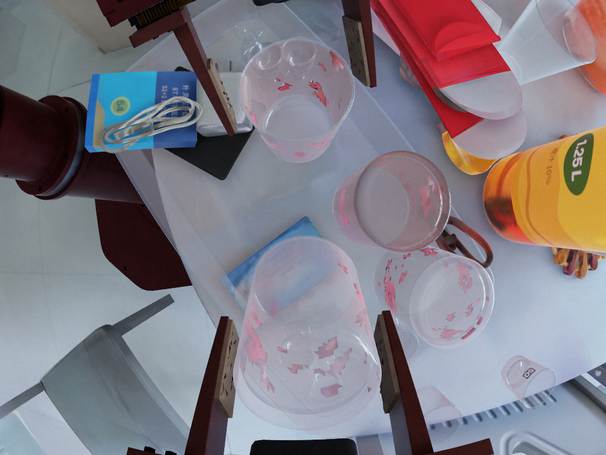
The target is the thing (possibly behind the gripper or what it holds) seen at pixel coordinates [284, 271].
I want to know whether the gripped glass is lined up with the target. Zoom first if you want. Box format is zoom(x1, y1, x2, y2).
zoom(180, 155, 480, 455)
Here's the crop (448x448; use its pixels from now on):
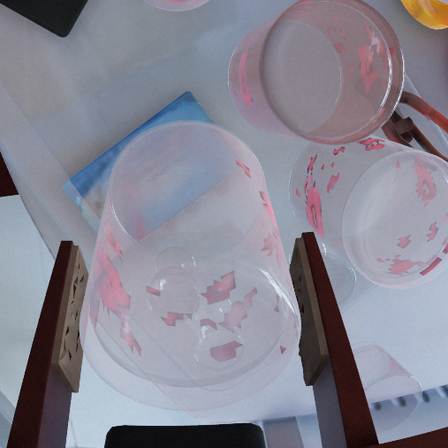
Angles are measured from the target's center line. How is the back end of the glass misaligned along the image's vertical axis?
Tilted down
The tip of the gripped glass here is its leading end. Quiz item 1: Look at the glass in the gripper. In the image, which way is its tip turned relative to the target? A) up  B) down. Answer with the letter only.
A
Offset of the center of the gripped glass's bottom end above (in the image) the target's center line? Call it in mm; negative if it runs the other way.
0.4
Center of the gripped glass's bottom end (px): (187, 195)
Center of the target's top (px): (155, 173)
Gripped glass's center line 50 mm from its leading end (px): (189, 262)
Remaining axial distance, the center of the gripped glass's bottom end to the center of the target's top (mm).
Can't tell exactly when looking along the axis: about 44 to 71 mm. A side view would help.
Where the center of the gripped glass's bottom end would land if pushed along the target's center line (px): (186, 172)
